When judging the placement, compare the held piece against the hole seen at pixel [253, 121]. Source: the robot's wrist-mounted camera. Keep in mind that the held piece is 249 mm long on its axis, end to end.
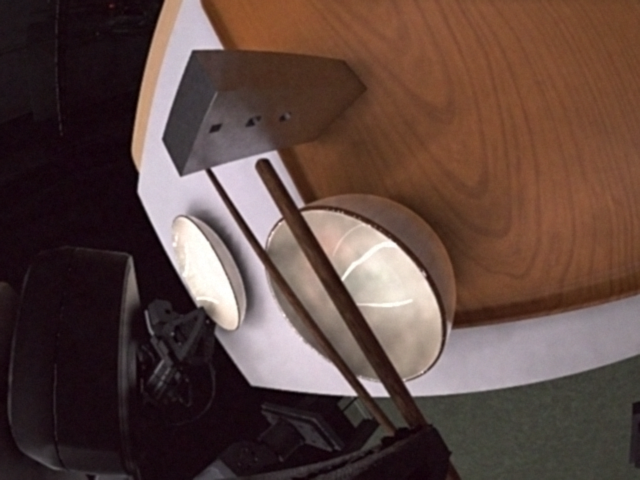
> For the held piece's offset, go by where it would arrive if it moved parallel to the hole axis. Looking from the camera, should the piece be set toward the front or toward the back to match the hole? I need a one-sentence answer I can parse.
It should be set toward the back.
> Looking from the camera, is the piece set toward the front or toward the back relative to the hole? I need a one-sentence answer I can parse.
It is set toward the front.
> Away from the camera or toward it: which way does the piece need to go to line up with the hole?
away
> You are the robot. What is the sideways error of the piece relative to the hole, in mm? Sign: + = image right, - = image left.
-6.8 mm
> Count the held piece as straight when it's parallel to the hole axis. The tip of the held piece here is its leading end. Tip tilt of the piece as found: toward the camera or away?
As found, the tip is tilted 16° away from the camera.
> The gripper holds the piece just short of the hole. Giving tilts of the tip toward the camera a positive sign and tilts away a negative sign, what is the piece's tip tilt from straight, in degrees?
-16°
